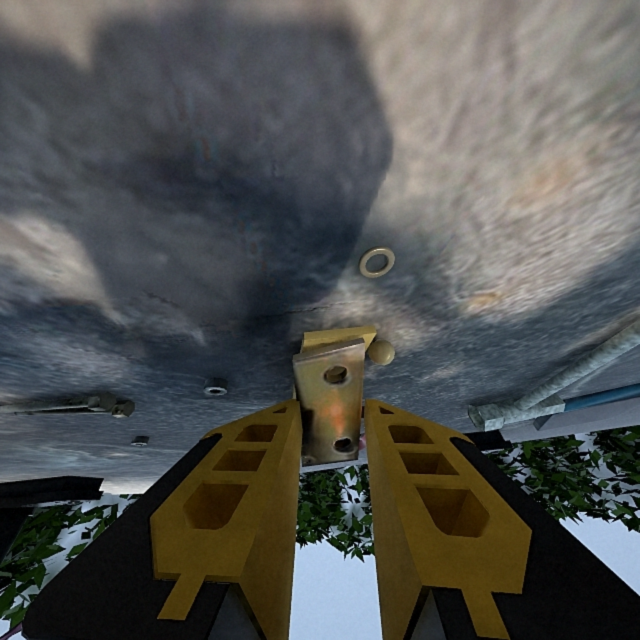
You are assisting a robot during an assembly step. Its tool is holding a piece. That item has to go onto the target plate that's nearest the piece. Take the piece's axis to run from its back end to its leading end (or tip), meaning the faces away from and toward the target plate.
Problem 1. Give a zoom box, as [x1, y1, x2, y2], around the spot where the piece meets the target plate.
[230, 280, 430, 480]
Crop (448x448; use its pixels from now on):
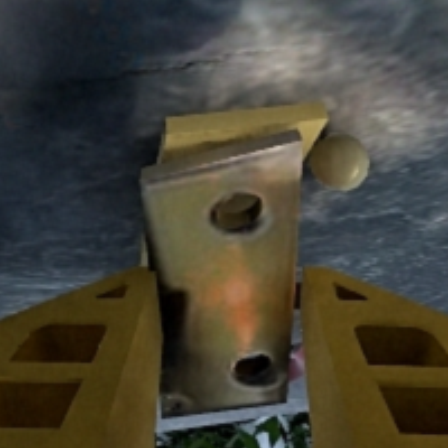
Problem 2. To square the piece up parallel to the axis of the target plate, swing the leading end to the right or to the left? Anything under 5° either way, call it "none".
none
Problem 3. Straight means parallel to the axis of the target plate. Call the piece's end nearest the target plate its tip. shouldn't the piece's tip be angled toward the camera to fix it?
yes
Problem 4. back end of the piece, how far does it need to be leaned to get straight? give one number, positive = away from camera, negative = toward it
+26°
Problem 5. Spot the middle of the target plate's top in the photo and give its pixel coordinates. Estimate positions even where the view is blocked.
[211, 214]
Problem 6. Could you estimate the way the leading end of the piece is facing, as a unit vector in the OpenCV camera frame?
[-0.02, -0.42, 0.91]
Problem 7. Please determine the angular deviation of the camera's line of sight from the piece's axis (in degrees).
48°
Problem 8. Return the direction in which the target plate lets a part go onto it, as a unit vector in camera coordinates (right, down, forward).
[-0.10, -0.77, 0.63]
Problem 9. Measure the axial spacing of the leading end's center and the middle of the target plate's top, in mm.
15.3 mm
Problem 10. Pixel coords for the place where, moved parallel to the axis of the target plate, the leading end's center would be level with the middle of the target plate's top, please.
[211, 213]
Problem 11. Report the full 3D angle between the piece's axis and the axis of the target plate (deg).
26°
